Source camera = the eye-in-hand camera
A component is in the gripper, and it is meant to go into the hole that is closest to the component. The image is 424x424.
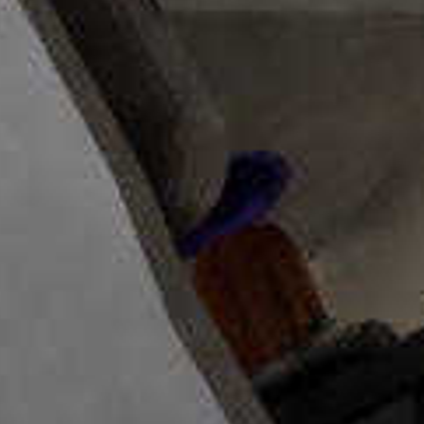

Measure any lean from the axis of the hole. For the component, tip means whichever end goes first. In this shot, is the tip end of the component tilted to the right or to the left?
It's tilted to the right.
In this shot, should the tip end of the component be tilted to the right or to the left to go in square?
It should be tilted to the left.
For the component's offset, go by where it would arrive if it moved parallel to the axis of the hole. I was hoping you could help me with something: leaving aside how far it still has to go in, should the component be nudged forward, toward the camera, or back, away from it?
forward
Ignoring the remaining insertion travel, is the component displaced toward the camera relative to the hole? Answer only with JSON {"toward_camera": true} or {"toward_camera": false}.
{"toward_camera": false}
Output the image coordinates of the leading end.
[239, 249]
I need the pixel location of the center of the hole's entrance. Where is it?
[209, 209]
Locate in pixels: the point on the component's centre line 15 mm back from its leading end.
[276, 336]
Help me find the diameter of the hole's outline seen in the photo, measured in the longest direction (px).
156 px
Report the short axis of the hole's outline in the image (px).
67 px
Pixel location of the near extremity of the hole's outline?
[191, 178]
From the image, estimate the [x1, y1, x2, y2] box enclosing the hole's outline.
[138, 159, 278, 256]
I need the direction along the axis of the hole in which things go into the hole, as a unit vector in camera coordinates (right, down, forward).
[-0.47, -0.77, 0.42]
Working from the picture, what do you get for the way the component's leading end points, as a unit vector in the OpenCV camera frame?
[-0.36, -0.83, 0.42]
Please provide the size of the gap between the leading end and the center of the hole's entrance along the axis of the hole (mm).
6.2 mm
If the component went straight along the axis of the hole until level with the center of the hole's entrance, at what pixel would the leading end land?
[220, 217]
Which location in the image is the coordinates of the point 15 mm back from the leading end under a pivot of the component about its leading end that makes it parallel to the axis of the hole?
[287, 330]
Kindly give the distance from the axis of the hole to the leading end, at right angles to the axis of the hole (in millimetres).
4.4 mm
